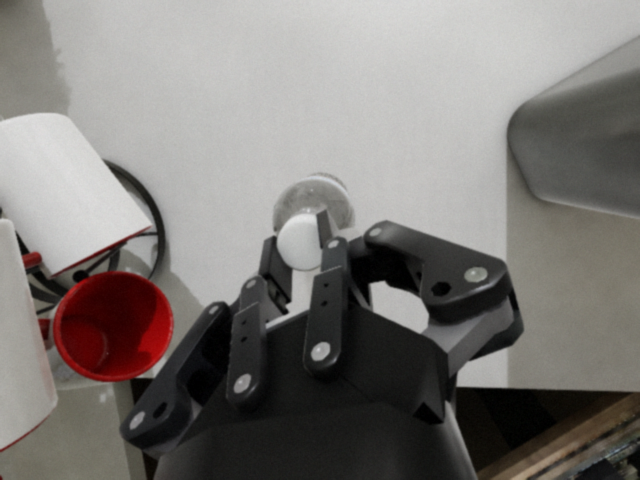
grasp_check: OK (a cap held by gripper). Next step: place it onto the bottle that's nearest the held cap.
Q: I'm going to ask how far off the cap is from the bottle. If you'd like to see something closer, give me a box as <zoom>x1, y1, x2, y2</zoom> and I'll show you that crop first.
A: <zoom>240, 180, 340, 280</zoom>
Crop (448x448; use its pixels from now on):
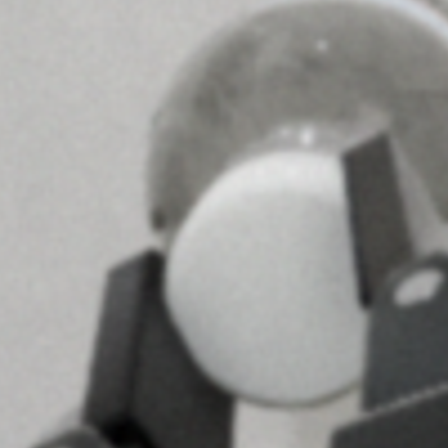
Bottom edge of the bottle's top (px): (308, 341)
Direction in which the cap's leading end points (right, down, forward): [0.05, -0.24, 0.97]
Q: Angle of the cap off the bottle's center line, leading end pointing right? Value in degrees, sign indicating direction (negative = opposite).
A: 0
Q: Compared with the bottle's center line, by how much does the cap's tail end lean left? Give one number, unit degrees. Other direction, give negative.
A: 0
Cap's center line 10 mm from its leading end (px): (287, 287)
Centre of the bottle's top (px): (307, 237)
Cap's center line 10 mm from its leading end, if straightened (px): (287, 286)
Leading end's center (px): (295, 267)
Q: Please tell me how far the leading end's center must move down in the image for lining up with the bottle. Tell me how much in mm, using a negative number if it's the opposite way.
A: 1.8
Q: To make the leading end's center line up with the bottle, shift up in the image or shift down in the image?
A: Down
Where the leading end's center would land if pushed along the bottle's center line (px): (311, 225)
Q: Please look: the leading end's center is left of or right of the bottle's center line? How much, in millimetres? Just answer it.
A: 0.6 mm right
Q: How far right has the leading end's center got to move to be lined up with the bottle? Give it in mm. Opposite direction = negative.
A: -0.6
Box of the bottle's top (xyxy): [201, 131, 414, 340]
